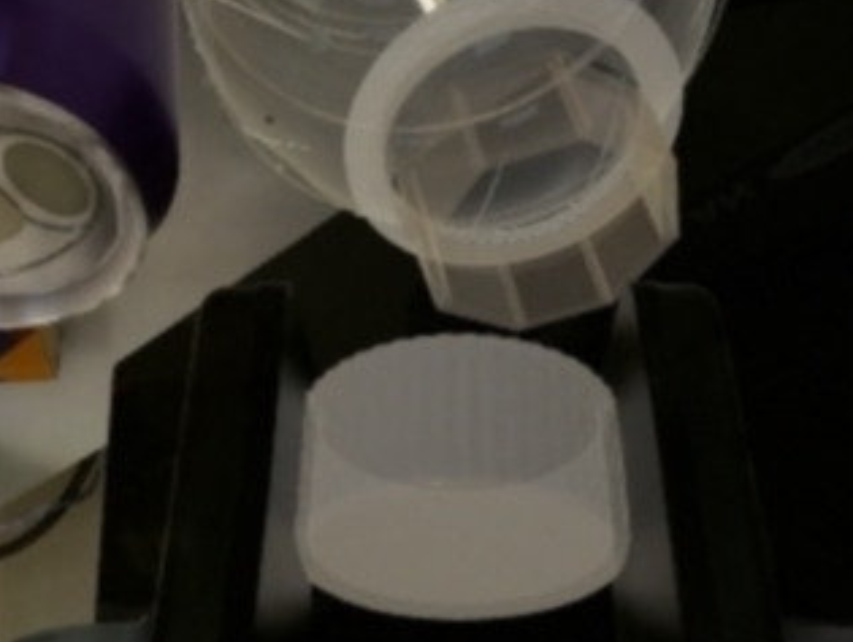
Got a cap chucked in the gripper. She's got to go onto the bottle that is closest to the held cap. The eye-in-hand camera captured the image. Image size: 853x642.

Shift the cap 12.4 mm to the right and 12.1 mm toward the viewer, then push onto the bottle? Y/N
No. Swing the cap's back end 10.8° to the right, pivoting on its leading end. Then make that move, and push it straight on.
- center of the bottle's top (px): [550, 240]
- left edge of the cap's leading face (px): [309, 444]
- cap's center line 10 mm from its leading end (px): [459, 527]
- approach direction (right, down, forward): [-0.17, -0.79, 0.59]
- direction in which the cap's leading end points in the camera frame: [0.01, -0.82, 0.57]

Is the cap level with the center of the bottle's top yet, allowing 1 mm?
no
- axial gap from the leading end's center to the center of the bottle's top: 7.9 mm
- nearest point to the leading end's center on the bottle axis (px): [576, 310]
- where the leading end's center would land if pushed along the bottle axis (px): [442, 360]
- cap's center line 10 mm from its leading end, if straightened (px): [481, 523]
